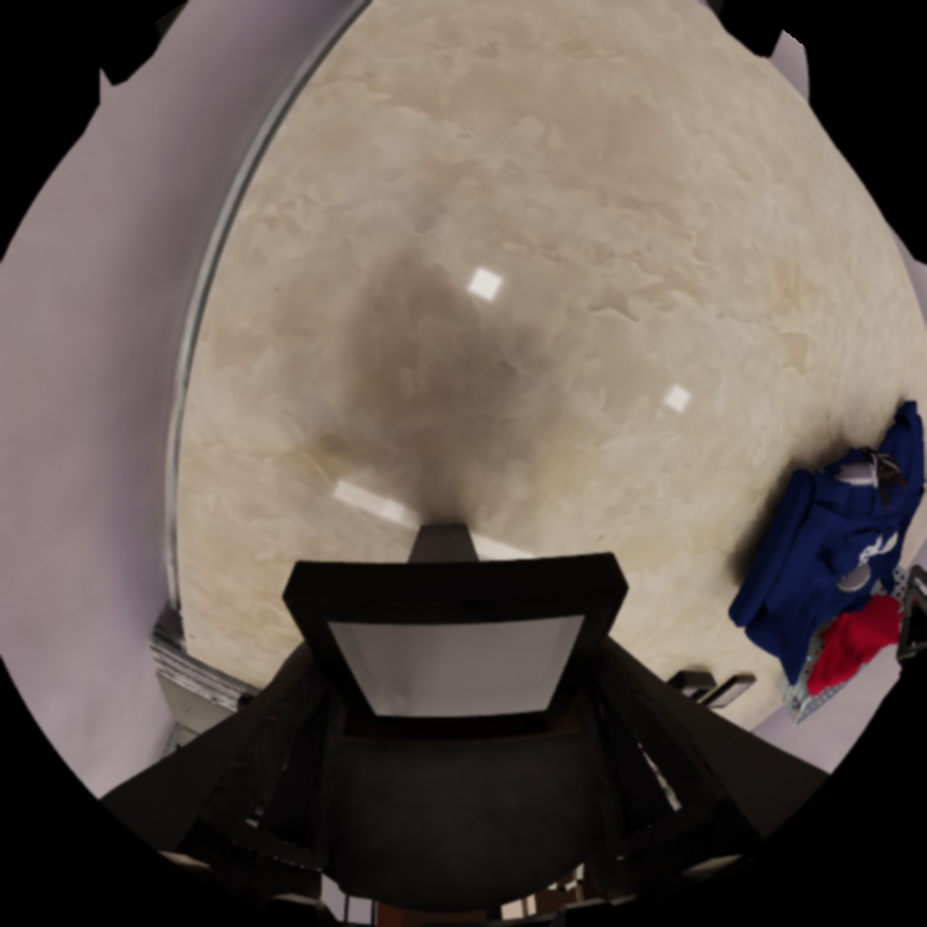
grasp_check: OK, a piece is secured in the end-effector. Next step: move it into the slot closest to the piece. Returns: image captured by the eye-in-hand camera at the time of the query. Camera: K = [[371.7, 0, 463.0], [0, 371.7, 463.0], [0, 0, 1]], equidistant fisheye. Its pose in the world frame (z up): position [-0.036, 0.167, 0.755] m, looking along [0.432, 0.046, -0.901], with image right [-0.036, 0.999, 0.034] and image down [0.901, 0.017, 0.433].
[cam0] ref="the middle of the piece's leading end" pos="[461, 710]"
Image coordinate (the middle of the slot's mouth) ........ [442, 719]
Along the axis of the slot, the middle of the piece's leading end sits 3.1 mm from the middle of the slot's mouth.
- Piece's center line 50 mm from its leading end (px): [456, 634]
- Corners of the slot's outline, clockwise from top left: [339, 696], [547, 692], [555, 731], [331, 734]
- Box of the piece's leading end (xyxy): [357, 689, 565, 721]
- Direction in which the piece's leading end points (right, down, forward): [0.01, 0.86, 0.51]
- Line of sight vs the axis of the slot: 25°
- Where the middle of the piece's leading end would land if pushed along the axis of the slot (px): [461, 714]
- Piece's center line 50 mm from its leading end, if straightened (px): [455, 621]
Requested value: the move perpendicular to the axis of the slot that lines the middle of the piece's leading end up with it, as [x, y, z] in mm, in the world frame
[0.4, -6.5, 1.9]
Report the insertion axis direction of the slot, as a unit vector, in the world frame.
[1.00, 0.06, 0.00]
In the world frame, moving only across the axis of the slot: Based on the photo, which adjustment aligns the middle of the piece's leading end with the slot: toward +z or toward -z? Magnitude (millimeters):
+z, 1.9 mm
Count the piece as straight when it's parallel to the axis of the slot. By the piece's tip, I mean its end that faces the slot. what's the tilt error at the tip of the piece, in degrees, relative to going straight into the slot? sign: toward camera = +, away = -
-5°
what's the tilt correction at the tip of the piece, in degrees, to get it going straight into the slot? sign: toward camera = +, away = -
+5°
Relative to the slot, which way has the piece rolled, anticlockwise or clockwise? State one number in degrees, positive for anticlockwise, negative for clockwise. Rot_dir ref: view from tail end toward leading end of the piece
0
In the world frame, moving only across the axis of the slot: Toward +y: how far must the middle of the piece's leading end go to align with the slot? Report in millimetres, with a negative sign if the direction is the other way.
-6.5
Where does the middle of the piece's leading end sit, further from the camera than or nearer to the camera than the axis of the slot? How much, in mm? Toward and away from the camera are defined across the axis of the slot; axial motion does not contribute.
Further, 1.4 mm
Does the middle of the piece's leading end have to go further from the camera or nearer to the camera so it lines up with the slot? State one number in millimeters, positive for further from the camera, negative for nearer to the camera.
-1.4
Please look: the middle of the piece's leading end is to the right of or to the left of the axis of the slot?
Right
